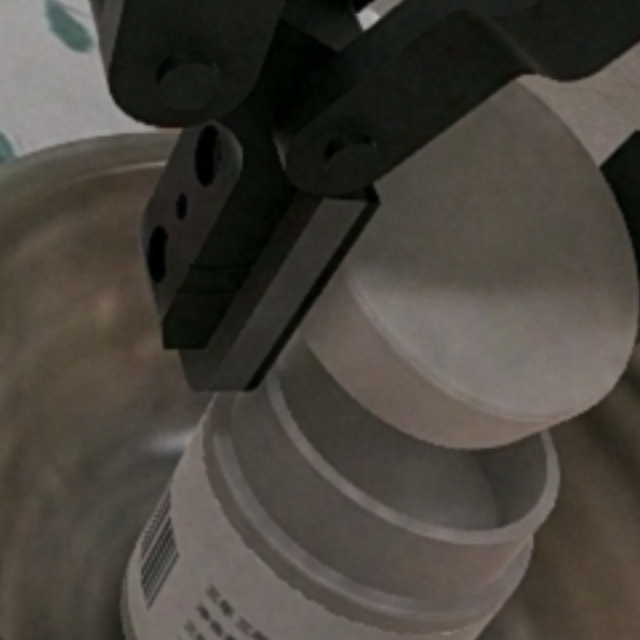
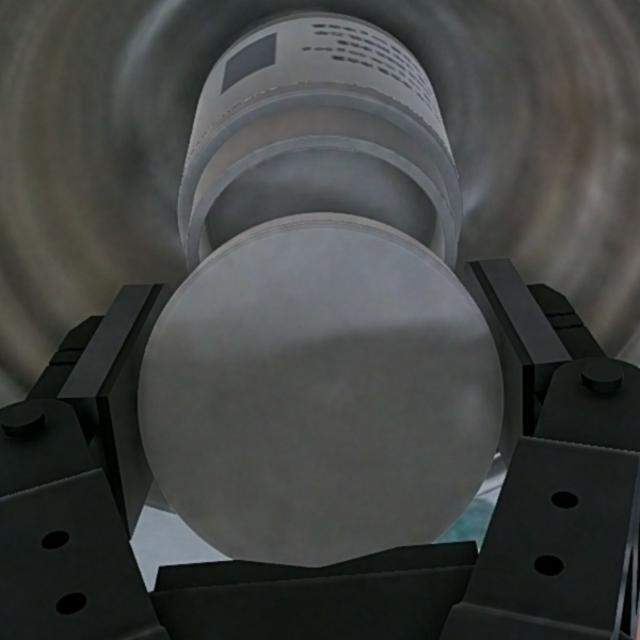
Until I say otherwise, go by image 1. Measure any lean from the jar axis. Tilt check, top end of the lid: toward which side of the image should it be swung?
Left

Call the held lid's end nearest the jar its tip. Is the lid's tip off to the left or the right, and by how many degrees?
The left, 18.3°

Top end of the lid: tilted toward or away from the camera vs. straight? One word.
toward

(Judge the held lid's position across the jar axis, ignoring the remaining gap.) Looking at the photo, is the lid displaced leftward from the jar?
Yes

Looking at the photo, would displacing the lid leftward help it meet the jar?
No

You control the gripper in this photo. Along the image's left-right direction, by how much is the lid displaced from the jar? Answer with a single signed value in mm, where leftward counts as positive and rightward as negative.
+8 mm

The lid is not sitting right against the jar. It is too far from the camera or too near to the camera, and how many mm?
Too far from the camera, by 9 mm.

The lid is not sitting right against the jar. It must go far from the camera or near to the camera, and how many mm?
Near to the camera, by 9 mm.

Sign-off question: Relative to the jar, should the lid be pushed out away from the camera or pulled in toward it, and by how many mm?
In toward the camera, 9 mm
